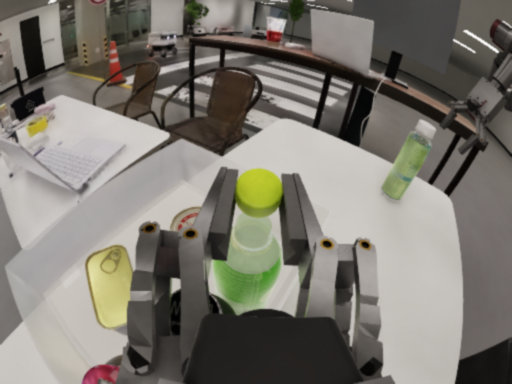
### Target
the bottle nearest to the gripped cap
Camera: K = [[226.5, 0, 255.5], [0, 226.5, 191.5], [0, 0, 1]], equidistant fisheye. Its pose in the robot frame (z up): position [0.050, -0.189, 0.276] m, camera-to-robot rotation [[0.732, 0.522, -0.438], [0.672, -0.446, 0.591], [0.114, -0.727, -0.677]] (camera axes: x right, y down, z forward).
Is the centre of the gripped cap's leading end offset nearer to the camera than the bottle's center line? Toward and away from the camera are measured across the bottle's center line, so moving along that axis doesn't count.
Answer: no
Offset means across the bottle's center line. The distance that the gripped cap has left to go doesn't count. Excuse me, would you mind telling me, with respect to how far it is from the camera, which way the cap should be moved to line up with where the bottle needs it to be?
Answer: Nearer the camera
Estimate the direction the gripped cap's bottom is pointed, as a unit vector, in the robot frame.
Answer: [-0.16, 0.25, -0.96]
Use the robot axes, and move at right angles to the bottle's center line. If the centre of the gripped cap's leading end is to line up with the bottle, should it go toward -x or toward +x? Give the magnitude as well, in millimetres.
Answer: +x, 5.1 mm
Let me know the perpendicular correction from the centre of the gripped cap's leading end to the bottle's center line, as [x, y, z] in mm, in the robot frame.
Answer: [5.1, -6.6, 0.0]
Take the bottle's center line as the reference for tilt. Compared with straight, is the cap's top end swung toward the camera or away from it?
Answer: The top end is swung toward the camera.
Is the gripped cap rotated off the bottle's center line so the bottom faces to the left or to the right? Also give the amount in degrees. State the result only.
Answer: right, 1°
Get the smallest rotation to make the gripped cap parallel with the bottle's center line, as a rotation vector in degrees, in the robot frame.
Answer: [-15, -9, 0]
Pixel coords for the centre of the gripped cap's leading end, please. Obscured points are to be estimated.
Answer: [258, 196]
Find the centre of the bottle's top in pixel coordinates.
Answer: [254, 223]
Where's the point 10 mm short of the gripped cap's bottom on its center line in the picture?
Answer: [259, 189]
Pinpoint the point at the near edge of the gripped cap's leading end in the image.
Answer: [254, 217]
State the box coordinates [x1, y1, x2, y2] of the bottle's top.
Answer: [235, 210, 272, 238]
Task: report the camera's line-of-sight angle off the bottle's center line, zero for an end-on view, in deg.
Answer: 39°
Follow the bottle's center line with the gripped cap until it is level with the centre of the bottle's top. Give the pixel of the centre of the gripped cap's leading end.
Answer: [255, 215]
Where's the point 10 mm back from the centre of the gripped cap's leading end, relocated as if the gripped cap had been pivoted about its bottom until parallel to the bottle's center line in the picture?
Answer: [260, 185]
